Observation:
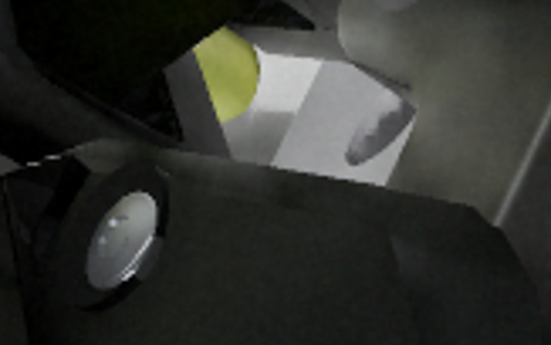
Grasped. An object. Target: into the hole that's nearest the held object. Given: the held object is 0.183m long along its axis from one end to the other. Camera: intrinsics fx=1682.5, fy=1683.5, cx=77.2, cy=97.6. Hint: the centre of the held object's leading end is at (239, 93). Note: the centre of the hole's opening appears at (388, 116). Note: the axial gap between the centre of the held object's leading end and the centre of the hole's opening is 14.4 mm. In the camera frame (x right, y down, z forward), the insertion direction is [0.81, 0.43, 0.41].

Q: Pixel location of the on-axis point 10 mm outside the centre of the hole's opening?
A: (326, 79)
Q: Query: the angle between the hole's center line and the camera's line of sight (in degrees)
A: 56
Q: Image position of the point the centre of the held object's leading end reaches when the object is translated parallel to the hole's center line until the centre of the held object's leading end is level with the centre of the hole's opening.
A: (328, 143)
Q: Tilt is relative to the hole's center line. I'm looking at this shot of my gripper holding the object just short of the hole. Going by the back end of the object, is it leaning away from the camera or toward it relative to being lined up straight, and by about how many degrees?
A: Toward the camera, 4°
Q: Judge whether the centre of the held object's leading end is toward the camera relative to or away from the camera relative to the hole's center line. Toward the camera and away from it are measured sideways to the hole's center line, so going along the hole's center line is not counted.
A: away
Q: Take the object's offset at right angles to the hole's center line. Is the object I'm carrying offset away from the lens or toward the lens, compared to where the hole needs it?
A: It's offset away from the lens.
